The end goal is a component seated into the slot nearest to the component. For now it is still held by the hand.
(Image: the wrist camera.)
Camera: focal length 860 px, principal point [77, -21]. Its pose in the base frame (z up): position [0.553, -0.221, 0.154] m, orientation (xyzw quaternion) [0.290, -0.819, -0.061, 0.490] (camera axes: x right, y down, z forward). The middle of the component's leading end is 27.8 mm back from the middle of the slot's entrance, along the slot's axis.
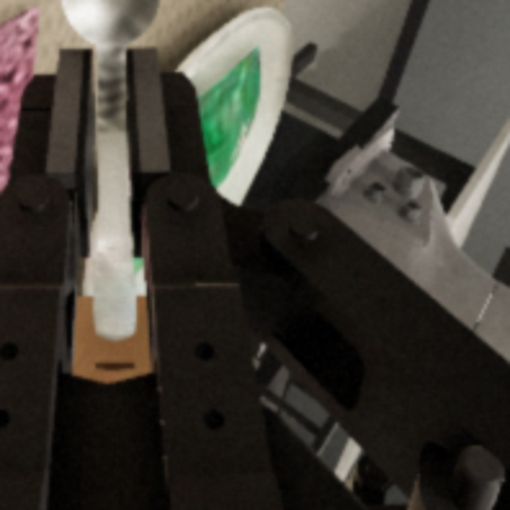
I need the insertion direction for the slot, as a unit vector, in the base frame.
[-0.88, 0.47, 0.00]

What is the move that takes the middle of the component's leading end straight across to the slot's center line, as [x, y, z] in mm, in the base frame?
[-1.1, -2.1, -3.1]

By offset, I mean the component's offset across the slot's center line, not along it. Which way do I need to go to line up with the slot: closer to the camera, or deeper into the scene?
Deeper into the scene.

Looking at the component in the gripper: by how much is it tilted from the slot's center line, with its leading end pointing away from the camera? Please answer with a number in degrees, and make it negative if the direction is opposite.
7

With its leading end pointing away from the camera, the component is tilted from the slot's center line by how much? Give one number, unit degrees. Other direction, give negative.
7

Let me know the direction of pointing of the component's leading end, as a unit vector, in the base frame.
[-0.91, 0.40, -0.09]

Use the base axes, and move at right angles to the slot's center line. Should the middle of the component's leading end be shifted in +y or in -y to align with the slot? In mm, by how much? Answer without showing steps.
2.1 mm -y

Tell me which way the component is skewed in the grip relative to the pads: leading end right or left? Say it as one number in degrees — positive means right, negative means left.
-1
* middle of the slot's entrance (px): [114, 366]
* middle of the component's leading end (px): [115, 338]
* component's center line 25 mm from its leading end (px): [114, 308]
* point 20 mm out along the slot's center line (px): [112, 338]
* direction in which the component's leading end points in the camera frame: [0.04, 0.67, 0.74]
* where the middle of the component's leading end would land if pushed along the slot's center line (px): [117, 377]
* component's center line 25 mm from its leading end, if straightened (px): [112, 299]
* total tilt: 7°
